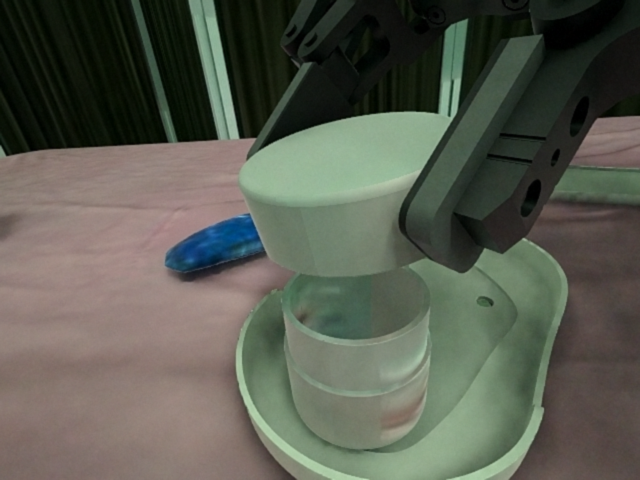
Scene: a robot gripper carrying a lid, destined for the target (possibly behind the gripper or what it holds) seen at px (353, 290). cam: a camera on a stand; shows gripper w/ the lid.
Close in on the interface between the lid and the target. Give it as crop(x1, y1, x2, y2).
crop(170, 40, 550, 420)
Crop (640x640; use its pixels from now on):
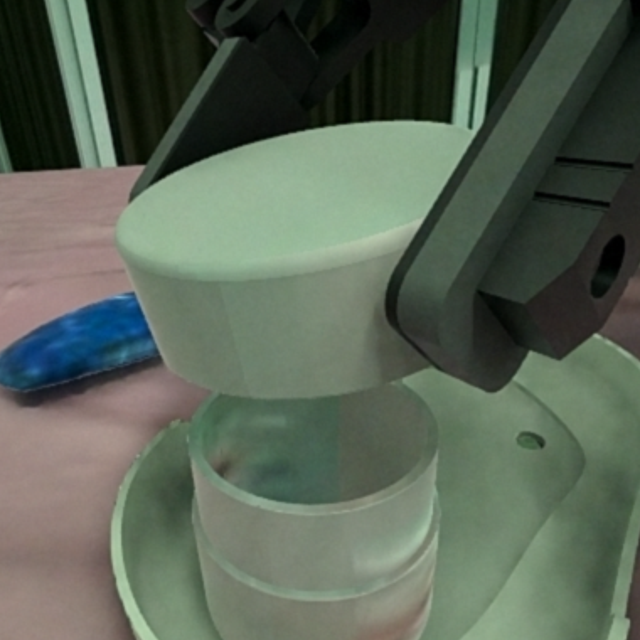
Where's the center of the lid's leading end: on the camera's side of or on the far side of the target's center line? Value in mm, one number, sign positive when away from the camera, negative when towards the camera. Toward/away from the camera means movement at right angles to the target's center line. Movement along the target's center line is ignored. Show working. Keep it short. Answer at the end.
Leading end at (316, 289), target at (309, 421)
Gap along the axis ≈ 25.9 mm
Pushed straight on, it lands at (320, 418)
Its miss has a component of 2.2 px away from the camera
Scale that way ≈ 3.25 px/mm
Offset = 2.2 / 3.25 = 0.7 mm
Answer: 0.7
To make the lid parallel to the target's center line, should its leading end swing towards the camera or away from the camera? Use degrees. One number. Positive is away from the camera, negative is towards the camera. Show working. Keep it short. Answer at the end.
If it were straight, the lid would be seen about 67° from end-on
It's seen about 62° from end-on
Its top leans 67 - 62 = 5° towards the camera, so its leading end points away from the camera
Answer: -5
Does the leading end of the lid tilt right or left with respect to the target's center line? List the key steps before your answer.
Leading end at (316, 289)
10 mm back along its center line: (306, 233)
If it were straight, that would be at (314, 230)
The difference has a component of 7.8 px left
At about 6.51 px/mm, that's 7.8 / 6.51 = 1.2 mm
Its top leans asin(1.2 / 10) = 7° that way, so its leading end points right
Answer: right
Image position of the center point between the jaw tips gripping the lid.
(280, 266)
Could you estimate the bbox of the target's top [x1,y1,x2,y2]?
[186, 359, 439, 514]
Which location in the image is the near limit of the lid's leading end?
(325, 399)
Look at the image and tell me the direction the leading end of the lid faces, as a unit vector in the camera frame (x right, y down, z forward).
[0.21, 0.82, 0.53]
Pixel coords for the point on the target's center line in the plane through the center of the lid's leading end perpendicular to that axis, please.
(304, 291)
